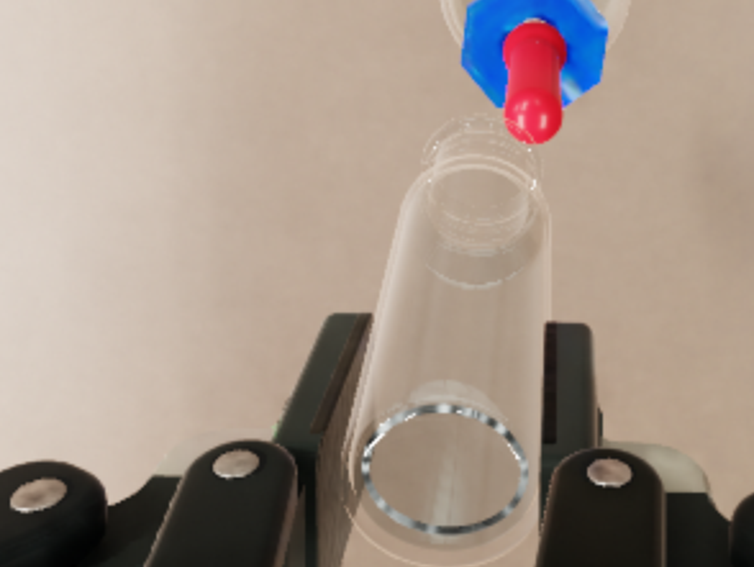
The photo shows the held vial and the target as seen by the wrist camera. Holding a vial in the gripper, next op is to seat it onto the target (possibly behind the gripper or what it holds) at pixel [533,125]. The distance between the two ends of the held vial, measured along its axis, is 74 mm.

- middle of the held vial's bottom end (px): [482, 164]
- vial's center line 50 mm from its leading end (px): [459, 354]
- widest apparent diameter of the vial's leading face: 121 px
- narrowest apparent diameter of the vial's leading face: 104 px
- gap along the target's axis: 16.0 mm
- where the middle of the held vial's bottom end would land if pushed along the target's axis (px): [487, 128]
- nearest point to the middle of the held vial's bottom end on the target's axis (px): [532, 160]

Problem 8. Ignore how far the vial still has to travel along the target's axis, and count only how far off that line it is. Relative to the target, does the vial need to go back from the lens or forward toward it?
Forward toward the lens, 1.6 mm.

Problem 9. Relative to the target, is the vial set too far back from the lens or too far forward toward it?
Too far back from the lens, 1.6 mm.

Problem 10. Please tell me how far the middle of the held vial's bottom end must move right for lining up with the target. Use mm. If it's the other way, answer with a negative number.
9.5

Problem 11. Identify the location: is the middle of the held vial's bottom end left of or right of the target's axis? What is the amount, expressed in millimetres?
left, 9.5 mm

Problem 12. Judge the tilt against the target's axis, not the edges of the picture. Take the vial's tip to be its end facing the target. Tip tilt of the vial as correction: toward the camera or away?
As correction, the tip should be tilted 6° away from the camera.

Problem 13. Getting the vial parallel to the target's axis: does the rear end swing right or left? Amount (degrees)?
0°
